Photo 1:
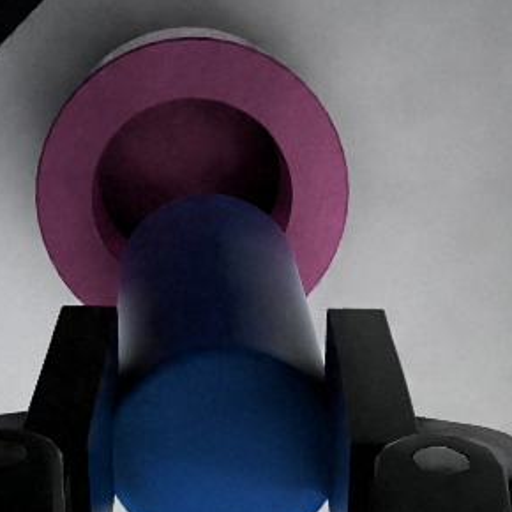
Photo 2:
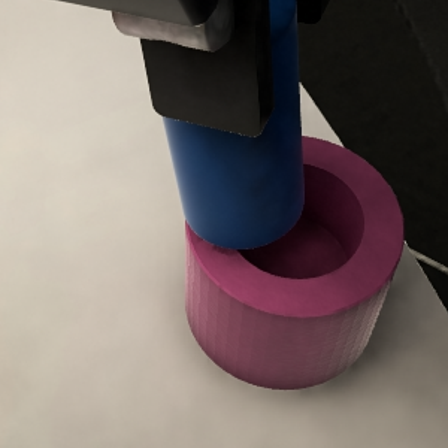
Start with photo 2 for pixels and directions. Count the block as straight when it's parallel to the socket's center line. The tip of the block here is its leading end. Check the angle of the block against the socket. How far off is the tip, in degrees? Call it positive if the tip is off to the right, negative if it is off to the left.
+7.8°

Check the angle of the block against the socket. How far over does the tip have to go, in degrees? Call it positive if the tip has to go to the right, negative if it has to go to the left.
-7.8°

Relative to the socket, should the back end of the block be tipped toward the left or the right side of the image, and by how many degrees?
Toward the right side, 7.8 degrees

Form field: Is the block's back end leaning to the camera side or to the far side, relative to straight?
The back end leans 2.4° to the far side.

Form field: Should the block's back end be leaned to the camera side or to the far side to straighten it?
The back end should be leaned 2.4° to the camera side.

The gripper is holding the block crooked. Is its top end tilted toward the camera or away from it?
away

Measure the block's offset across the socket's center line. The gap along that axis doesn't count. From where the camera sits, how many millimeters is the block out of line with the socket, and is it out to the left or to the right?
13 mm, to the left

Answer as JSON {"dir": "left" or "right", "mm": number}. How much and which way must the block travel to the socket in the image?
{"dir": "right", "mm": 13}

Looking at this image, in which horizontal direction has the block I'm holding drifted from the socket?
To the left.
